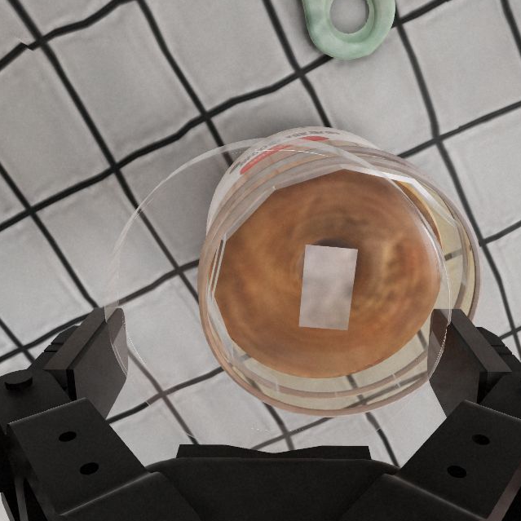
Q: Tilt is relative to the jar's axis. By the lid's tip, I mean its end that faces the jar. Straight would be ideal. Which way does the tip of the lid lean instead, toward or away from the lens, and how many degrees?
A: Away from the lens, 3°
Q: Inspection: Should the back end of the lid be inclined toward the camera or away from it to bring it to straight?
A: The back end should be inclined 3° away from the camera.
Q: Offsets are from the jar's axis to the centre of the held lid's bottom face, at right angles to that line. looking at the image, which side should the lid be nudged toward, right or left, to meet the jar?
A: right
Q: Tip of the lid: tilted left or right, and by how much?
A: Right by 6°
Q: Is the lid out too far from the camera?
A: No
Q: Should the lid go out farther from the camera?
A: Yes
